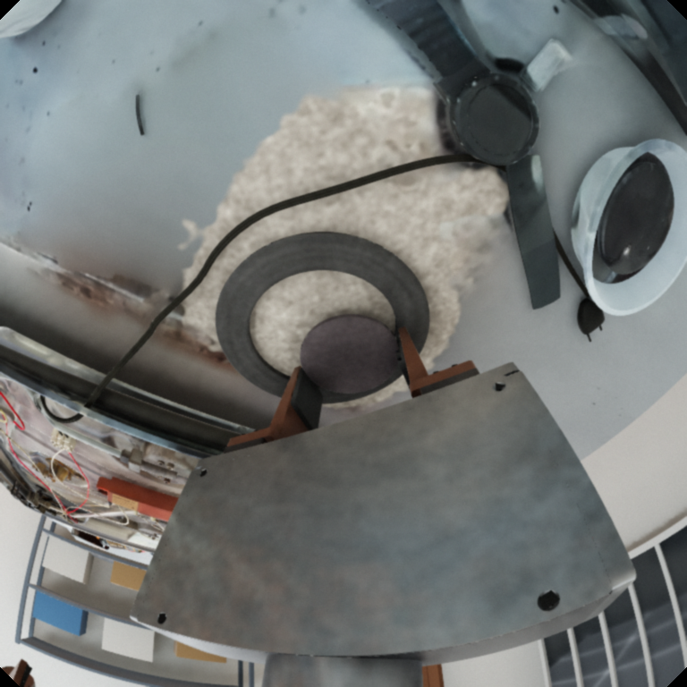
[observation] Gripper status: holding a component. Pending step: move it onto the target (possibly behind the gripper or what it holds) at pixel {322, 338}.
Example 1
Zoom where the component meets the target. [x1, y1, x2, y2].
[200, 130, 620, 550]
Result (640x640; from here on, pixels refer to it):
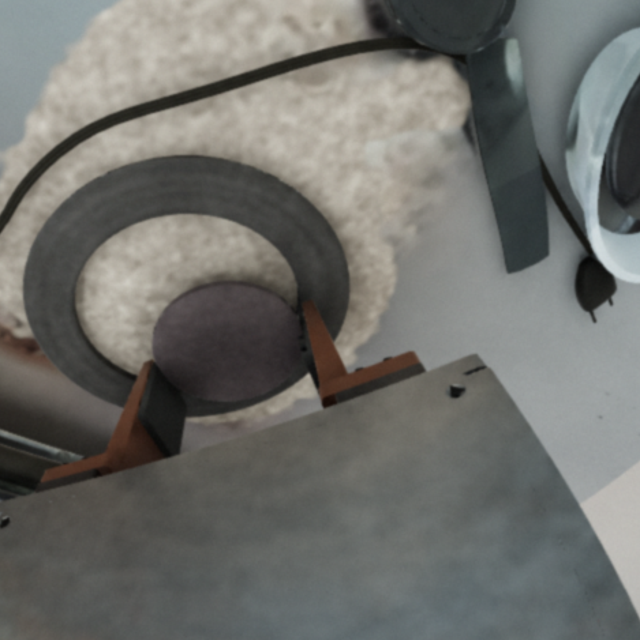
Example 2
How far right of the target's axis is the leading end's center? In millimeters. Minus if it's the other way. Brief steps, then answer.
Leading end at [228, 342], target at [186, 317]
Gap along the axis ≈ 3.6 mm
Pushed straight on, it lands at [227, 336]
Its miss has a component of 39.2 px right
Scale that way ≈ 2.61 px/mm
Offset = 39.2 / 2.61 = 15.0 mm
Answer: 15.0
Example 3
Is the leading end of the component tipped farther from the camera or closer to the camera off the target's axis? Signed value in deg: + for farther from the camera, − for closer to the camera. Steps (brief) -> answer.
Leading end at [228, 342]
10 mm back along its center line: [229, 359]
If it were straight, that would be at [229, 360]
The difference has a component of 1.1 px closer to the camera
At about 1.9 px/mm, that's 1.1 / 1.9 = 0.6 mm
Its rear end leans asin(0.6 / 10) = 3° that way, so its leading end points farther from the camera
Answer: 3
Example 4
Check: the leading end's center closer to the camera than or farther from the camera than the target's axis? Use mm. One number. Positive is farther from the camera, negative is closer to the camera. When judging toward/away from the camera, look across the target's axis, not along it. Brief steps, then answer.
Leading end at [228, 342], target at [186, 317]
Gap along the axis ≈ 3.6 mm
Pushed straight on, it lands at [227, 336]
Its miss has a component of 21.4 px farther from the camera
Scale that way ≈ 1.96 px/mm
Offset = 21.4 / 1.96 = 10.9 mm
Answer: 10.9
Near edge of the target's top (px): [172, 162]
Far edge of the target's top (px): [197, 419]
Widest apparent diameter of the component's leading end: 150 px
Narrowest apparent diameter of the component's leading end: 115 px
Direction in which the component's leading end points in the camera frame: [-0.03, -0.61, 0.79]
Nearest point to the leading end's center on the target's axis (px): [187, 323]
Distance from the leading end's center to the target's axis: 18.6 mm
